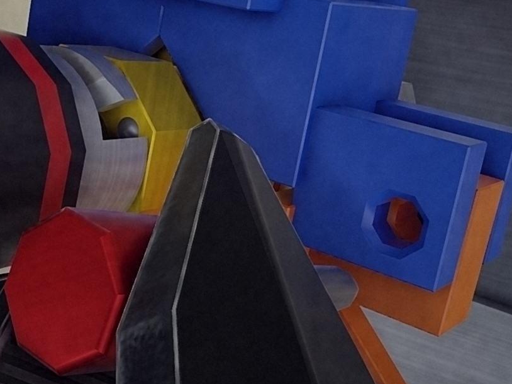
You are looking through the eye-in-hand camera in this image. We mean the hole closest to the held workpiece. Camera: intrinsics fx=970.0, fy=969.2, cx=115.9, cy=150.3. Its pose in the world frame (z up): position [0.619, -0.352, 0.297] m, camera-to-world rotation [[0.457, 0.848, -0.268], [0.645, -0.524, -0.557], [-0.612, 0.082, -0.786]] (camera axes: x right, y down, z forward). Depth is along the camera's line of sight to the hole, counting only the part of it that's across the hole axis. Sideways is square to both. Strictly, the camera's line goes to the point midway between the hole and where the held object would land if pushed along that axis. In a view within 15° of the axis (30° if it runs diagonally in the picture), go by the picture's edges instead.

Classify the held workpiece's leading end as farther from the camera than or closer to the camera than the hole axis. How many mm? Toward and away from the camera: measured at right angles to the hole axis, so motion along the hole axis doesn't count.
Farther, 7.7 mm

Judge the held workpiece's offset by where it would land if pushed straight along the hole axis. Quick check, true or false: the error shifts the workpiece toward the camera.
False

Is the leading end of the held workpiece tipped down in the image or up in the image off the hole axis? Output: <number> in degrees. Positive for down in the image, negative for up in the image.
+10

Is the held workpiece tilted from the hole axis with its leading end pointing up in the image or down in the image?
Down

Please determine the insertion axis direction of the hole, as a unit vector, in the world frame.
[0.00, 0.00, -1.00]

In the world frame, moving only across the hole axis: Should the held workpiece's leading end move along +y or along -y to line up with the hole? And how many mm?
+y, 8.4 mm

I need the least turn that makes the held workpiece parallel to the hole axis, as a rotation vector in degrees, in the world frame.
[4, 10, 0]

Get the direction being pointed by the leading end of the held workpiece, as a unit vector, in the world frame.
[0.17, -0.07, -0.98]
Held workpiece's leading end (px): (350, 288)
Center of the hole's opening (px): (394, 224)
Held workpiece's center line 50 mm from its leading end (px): (139, 290)
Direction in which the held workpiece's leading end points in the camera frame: [0.63, 0.11, 0.77]
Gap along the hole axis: 6.1 mm
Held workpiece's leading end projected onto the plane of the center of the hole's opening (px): (367, 281)
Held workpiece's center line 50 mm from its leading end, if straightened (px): (149, 380)
